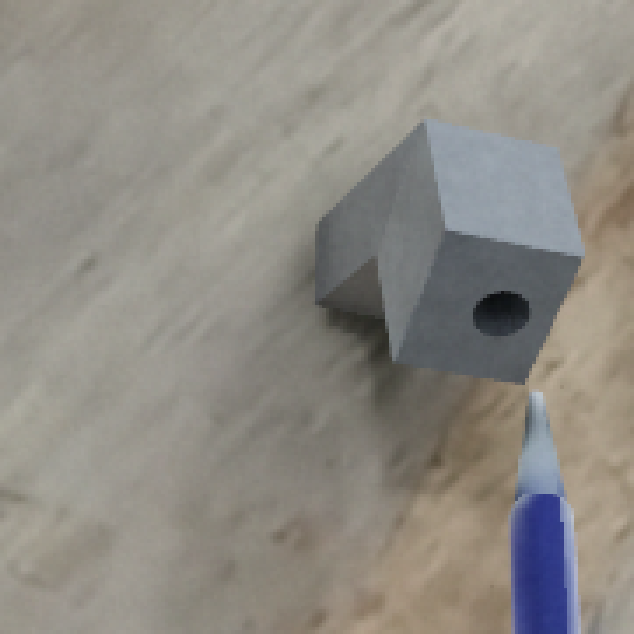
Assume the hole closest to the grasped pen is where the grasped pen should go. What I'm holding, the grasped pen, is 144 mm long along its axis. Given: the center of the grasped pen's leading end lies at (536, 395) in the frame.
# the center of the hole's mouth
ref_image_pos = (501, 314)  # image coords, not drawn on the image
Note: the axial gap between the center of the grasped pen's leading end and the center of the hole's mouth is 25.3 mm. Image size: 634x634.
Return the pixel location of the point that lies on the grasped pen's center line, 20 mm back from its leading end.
(540, 493)
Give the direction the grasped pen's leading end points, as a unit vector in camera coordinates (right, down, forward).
[-0.02, -0.84, 0.55]
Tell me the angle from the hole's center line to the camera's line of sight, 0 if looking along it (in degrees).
41°
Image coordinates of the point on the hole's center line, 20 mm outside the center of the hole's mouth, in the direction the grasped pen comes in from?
(519, 398)
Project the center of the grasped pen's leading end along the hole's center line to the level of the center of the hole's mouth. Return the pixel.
(512, 288)
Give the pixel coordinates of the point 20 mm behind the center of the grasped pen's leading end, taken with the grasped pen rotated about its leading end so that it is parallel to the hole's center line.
(556, 488)
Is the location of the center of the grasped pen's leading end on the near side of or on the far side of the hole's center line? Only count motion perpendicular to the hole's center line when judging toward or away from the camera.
near side
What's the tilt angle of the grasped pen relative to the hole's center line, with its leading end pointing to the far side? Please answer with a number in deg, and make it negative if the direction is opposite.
-2
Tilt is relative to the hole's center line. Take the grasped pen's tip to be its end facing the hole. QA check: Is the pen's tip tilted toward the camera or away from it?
The tip is tilted 2° toward the camera.
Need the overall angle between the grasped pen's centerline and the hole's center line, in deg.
7°
